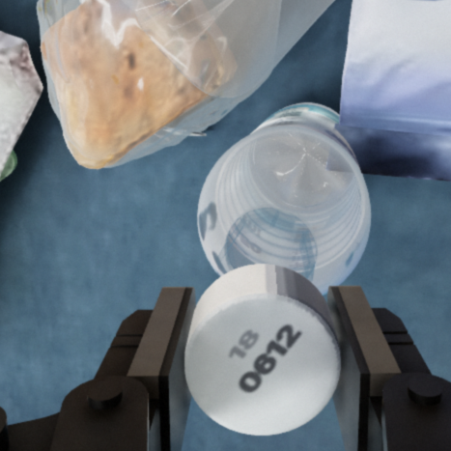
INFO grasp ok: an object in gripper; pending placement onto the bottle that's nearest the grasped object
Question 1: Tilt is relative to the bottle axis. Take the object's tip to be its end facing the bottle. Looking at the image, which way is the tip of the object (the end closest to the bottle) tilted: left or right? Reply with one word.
left

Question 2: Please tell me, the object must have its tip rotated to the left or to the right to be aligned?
To the right.

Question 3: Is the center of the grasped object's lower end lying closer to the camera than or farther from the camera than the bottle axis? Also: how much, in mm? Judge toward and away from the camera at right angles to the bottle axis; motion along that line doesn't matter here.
farther, 2.8 mm

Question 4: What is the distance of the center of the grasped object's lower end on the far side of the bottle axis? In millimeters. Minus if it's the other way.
+2.8
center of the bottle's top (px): (263, 270)
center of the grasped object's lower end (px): (262, 326)
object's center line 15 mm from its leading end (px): (262, 366)
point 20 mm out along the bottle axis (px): (250, 306)
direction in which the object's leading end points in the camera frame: [-0.02, -0.19, 0.98]
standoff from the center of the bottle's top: 21.4 mm
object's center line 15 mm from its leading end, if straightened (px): (250, 365)
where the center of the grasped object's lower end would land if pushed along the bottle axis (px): (274, 285)
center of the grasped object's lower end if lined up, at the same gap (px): (249, 309)
